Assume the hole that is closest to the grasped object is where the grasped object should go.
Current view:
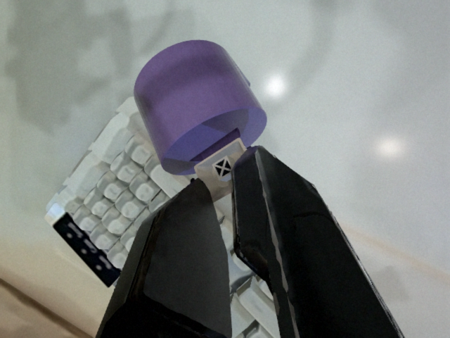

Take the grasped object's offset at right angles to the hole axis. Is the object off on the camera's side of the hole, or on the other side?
the other side
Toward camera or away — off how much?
2.9 mm away from the camera.
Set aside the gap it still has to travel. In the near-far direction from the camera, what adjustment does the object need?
Move it nearer the camera.
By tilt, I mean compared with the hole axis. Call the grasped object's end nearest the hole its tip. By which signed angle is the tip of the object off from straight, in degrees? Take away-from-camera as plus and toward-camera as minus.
+2°
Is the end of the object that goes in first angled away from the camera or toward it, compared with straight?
away
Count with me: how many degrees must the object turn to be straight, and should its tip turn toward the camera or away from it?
2 degrees, toward the camera.
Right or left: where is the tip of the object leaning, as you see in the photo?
right
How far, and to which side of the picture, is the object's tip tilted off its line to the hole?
2° to the right
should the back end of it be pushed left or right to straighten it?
right
